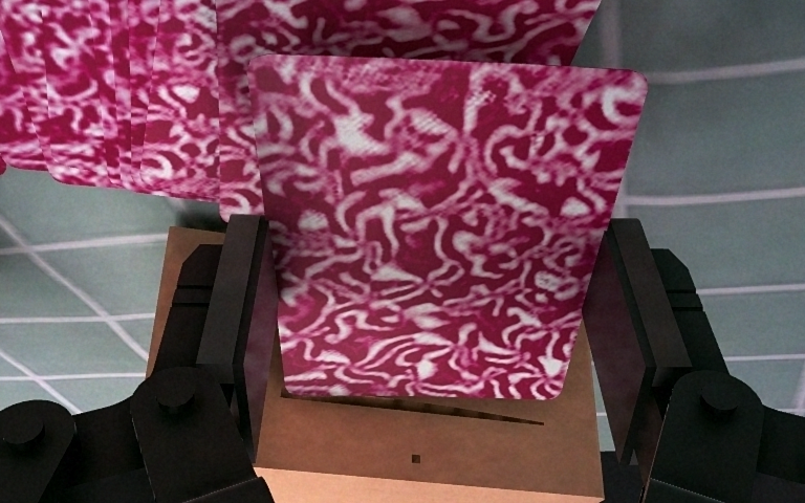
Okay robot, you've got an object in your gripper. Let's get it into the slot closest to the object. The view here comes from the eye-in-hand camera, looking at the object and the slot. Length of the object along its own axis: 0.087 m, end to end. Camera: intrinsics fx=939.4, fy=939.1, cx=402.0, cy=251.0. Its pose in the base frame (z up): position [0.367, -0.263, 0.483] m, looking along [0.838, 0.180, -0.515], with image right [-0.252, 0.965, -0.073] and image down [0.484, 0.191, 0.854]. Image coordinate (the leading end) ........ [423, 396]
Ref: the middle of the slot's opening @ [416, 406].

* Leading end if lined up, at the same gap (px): [423, 396]
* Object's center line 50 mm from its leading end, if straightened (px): [505, 288]
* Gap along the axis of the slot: 0.59 cm
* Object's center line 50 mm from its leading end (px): [435, 236]
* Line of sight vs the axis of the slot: 26°
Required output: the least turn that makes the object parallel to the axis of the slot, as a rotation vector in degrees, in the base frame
[0, 10, -14]
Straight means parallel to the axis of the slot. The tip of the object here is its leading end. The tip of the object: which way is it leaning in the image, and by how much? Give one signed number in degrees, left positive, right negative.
-13°
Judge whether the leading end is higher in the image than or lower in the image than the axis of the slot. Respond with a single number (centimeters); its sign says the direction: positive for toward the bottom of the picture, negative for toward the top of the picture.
0.01
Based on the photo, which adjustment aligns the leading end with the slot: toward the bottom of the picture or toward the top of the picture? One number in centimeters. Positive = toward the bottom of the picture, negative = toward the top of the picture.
-0.01
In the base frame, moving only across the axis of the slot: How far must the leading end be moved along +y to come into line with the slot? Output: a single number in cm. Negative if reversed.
0.01
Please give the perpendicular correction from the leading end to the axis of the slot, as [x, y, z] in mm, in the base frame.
[0.0, 0.1, -0.1]
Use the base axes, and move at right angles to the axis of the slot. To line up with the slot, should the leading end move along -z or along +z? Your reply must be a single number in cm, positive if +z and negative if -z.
-0.01
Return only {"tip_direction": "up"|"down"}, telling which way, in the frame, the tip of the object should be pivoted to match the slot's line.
{"tip_direction": "up"}
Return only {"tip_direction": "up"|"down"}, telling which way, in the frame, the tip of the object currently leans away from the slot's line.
{"tip_direction": "down"}
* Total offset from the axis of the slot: 0.02 cm
